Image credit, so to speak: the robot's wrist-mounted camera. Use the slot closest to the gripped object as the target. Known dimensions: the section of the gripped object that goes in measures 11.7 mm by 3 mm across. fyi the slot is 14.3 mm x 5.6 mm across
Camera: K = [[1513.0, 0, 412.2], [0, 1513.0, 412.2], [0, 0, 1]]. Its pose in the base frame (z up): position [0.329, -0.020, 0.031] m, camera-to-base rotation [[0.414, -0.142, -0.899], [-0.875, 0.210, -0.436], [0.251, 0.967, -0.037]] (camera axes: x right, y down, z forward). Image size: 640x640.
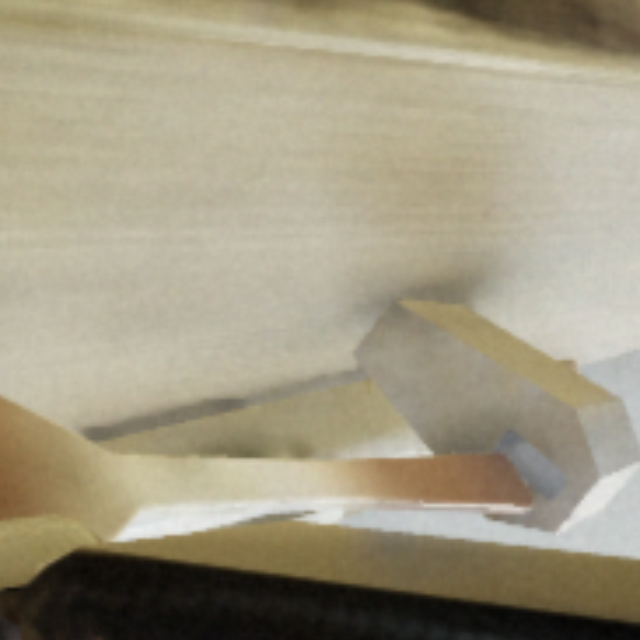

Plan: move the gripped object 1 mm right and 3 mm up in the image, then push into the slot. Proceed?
Not yet. Tilt the gripped object's rear end 13 degrees right and 4 degrees down in the image, pivoting on its leading end. Twist it 15 degrees counterclockwise, as seen from its rear end. Then make that move, and push it straight in.
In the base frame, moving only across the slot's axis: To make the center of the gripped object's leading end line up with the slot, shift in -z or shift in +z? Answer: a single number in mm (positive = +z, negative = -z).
-2
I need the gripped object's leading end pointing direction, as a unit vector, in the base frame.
[-0.57, -0.81, 0.13]
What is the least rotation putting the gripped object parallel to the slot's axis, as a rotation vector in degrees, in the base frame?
[5, -5, -11]
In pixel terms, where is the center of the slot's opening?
[530, 464]
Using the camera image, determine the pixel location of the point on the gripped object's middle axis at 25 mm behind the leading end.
[448, 483]
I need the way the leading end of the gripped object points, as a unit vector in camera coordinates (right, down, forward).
[0.50, 0.04, 0.86]
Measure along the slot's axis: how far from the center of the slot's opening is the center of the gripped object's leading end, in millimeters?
Can't tell exactly when looking along the axis: probably 0 to 9 mm. A side view would settle it.
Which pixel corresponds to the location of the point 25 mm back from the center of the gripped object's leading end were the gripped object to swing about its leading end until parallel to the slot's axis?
[480, 496]
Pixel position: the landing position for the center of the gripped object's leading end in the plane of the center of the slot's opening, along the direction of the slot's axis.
[523, 480]
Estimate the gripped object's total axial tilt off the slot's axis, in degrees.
13
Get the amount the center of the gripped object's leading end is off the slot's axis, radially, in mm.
3
